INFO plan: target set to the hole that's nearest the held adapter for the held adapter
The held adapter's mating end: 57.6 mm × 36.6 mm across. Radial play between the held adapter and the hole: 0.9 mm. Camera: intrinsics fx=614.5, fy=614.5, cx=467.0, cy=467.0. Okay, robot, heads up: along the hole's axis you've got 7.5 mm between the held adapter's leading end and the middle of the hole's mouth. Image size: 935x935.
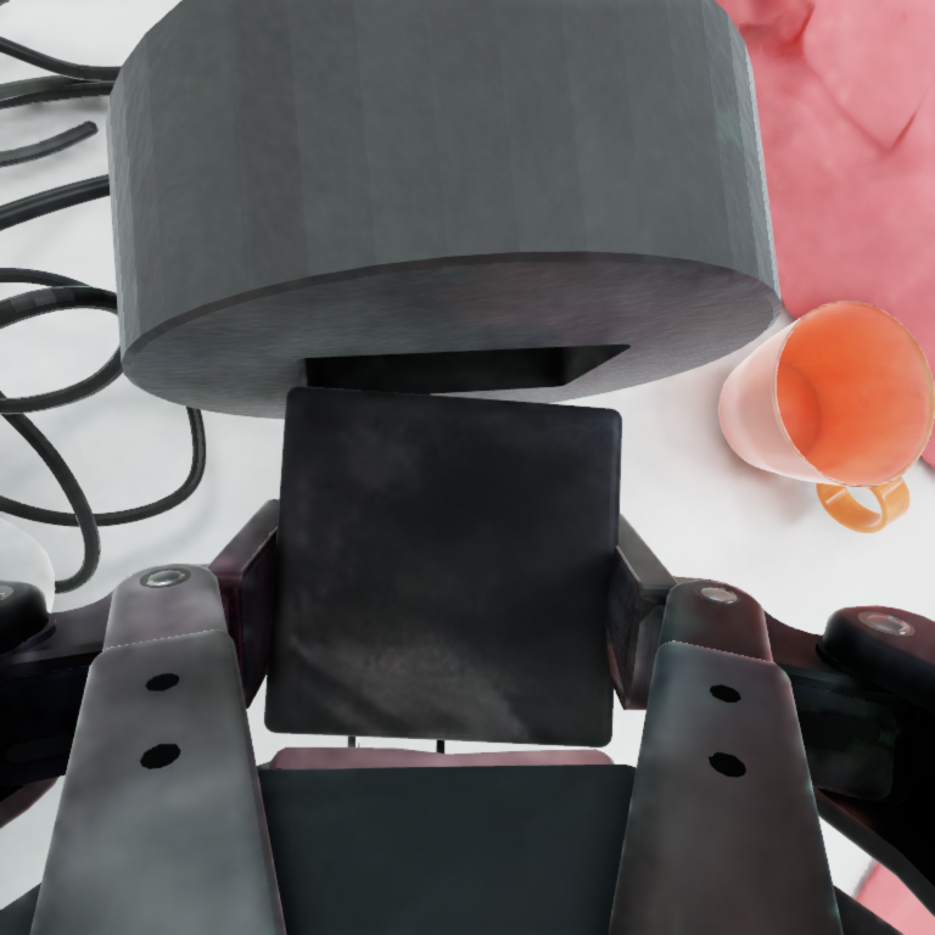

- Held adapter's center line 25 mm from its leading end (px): x=446, y=539
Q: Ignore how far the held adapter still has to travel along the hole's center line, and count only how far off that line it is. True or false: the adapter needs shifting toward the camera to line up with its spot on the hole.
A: False
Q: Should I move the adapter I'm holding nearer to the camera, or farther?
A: I should move it farther.
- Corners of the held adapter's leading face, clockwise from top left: x=286, y=380, x=626, y=407, x=577, y=433, x=324, y=413
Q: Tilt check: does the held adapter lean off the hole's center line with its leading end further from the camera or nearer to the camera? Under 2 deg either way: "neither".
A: neither
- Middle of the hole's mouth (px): x=456, y=375
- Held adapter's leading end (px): x=455, y=411
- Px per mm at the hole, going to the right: 5.0
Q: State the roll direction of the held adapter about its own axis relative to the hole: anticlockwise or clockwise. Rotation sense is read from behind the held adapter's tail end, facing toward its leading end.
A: Anticlockwise
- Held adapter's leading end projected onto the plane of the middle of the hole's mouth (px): x=451, y=373
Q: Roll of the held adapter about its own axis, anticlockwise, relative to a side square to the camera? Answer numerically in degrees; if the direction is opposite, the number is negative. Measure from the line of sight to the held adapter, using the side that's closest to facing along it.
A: -1
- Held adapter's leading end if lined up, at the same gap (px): x=459, y=412
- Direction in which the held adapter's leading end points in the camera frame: [0.07, -1.00, 0.07]
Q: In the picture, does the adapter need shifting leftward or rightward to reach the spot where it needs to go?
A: It needs shifting rightward.
